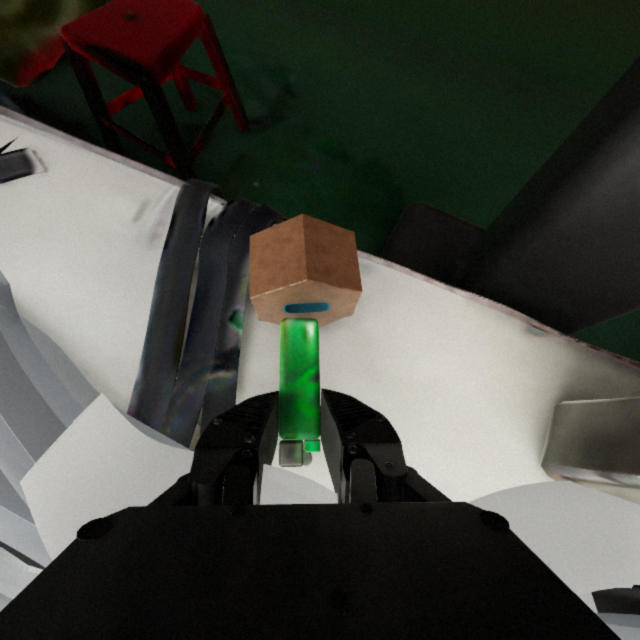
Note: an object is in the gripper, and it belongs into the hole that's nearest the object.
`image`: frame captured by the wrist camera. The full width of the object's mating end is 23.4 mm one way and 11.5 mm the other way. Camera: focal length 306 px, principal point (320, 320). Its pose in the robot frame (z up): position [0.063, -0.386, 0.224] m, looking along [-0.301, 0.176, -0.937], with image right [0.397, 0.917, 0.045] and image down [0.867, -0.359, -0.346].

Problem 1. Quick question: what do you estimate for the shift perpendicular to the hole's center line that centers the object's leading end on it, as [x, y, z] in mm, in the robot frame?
[1.5, 4.4, 2.5]
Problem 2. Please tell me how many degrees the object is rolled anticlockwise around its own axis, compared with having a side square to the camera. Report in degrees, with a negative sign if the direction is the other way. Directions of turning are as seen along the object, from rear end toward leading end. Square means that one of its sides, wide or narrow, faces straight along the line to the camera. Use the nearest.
-1.3
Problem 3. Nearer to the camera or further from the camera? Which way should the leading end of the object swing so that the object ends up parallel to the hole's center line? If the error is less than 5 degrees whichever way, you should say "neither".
neither
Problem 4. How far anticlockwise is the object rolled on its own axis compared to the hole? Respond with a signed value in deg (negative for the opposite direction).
-2.3
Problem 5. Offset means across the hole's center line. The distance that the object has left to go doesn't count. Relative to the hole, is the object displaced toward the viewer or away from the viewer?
Away from the viewer
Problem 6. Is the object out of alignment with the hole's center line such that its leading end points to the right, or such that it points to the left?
Right
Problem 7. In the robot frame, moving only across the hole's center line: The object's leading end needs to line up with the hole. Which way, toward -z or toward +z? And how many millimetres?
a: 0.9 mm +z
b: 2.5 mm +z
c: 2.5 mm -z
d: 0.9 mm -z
b
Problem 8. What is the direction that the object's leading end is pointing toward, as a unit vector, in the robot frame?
[-0.92, 0.39, 0.07]
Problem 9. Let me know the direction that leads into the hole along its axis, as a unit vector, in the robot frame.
[-0.95, 0.32, 0.00]
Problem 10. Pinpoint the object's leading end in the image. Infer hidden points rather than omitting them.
(299, 319)
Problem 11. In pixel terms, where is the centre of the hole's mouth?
(306, 308)
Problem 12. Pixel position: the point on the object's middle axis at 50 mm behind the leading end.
(298, 404)
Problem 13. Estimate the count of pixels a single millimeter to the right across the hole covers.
1.7
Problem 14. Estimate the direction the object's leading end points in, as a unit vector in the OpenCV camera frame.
[0.00, -0.96, 0.28]
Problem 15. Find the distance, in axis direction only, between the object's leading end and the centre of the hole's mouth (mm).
6.0 mm
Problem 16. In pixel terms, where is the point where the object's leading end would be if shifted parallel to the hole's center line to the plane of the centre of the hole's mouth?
(299, 310)
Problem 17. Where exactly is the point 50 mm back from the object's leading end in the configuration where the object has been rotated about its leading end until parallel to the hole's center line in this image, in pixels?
(304, 404)
